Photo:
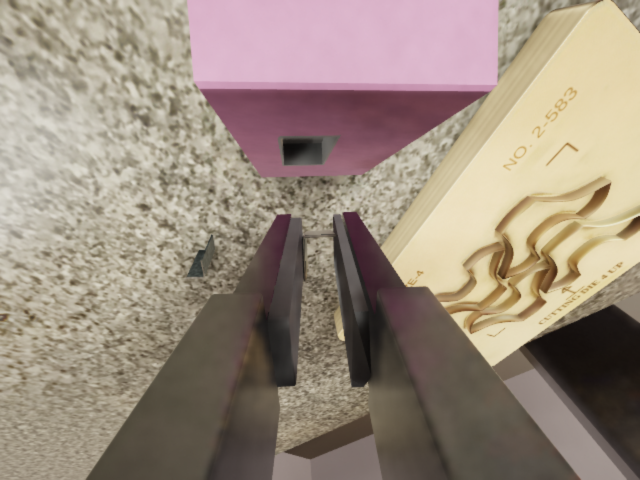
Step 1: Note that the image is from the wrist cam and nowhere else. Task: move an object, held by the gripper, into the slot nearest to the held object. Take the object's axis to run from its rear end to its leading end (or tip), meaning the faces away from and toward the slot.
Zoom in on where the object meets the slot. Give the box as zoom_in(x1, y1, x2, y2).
zoom_in(230, 100, 470, 340)
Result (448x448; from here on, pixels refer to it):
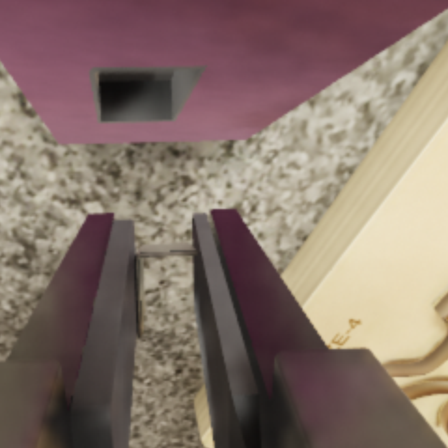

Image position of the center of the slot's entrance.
(141, 100)

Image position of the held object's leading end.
(165, 247)

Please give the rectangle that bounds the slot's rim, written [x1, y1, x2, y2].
[93, 69, 200, 121]

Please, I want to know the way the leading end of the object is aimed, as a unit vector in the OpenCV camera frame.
[-0.04, -1.00, -0.08]

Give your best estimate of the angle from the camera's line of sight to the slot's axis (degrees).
76

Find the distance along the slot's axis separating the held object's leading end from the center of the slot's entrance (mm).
23

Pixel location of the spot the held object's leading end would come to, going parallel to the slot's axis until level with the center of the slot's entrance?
(158, 104)

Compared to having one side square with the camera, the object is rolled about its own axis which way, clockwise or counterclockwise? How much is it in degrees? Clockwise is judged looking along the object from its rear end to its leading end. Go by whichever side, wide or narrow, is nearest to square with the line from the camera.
1 deg clockwise

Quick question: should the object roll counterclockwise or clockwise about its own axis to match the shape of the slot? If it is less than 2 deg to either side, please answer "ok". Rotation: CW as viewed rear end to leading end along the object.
Clockwise

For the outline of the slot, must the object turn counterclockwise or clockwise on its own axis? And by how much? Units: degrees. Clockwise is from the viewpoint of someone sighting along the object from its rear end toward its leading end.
4 deg clockwise

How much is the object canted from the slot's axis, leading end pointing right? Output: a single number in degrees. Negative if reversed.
0

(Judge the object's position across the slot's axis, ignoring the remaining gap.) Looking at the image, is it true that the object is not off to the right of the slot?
No

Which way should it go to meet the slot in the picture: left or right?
Left

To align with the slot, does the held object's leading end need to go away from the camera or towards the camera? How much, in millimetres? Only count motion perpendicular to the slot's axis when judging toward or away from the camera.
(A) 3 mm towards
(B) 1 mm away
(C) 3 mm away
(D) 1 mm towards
A

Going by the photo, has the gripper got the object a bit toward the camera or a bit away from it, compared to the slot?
A bit away from the camera, 3 mm.
